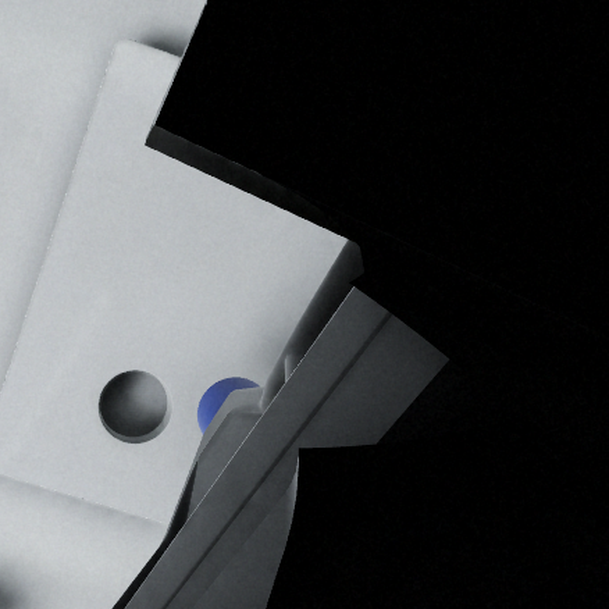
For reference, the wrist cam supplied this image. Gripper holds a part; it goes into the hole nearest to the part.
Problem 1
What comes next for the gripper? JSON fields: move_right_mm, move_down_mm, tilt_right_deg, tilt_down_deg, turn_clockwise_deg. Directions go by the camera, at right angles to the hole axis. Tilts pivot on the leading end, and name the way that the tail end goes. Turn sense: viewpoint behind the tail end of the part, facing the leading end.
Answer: {"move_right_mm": -19.9, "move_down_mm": 0.0, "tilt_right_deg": -1, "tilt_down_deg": -10, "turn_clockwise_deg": 0}
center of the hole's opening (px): (135, 406)
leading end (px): (234, 413)
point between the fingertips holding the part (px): (267, 429)
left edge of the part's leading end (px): (196, 413)
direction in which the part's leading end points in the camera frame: [-0.11, -0.18, 0.98]
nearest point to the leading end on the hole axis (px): (139, 414)
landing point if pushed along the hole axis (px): (219, 406)
